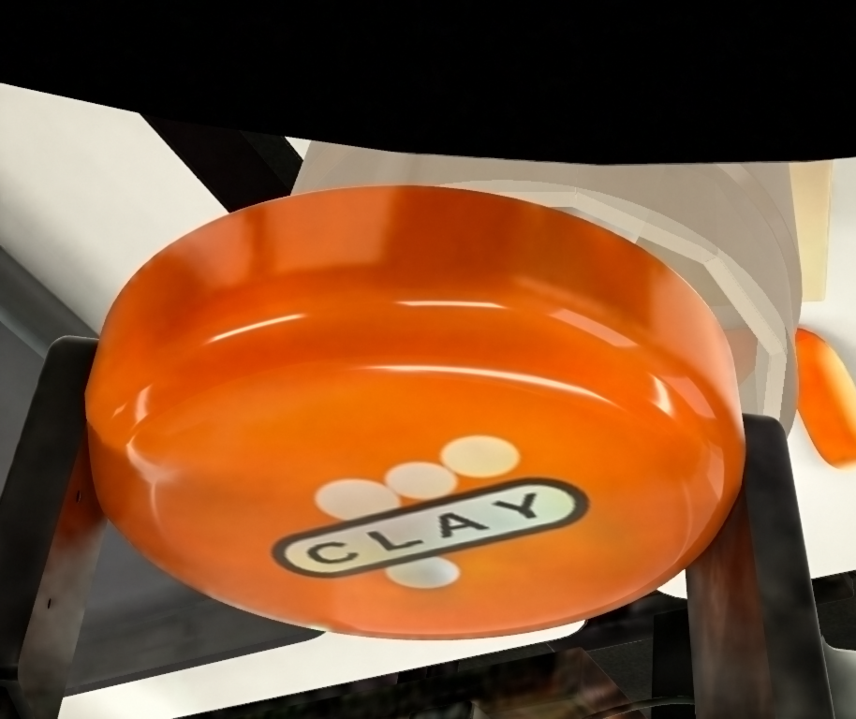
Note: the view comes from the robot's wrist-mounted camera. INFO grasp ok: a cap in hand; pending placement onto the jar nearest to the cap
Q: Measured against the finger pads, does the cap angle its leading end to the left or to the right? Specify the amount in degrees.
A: Left, 1°
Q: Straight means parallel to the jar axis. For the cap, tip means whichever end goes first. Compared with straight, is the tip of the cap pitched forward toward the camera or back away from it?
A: The tip is pitched forward toward the camera.
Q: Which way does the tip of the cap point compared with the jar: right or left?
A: Left
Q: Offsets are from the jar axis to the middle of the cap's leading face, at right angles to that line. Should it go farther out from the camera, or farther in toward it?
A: Farther out from the camera, 4.8 mm.
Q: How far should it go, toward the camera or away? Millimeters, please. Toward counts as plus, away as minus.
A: -4.8 mm
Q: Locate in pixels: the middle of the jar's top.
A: [519, 397]
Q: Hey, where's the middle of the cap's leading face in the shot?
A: [419, 404]
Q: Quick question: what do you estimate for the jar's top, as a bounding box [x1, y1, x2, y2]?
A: [266, 191, 787, 548]
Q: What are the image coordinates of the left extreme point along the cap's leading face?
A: [103, 382]
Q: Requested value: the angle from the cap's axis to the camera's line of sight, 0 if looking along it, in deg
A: 55°
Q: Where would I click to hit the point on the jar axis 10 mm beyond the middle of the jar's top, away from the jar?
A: [511, 459]
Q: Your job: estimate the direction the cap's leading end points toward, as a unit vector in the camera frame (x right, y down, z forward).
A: [0.01, -0.80, 0.60]
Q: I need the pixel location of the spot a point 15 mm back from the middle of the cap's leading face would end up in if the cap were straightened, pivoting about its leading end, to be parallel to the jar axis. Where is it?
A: [398, 507]
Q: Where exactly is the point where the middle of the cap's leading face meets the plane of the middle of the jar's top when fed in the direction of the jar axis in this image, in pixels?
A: [429, 355]
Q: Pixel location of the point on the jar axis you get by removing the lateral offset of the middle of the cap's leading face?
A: [513, 446]
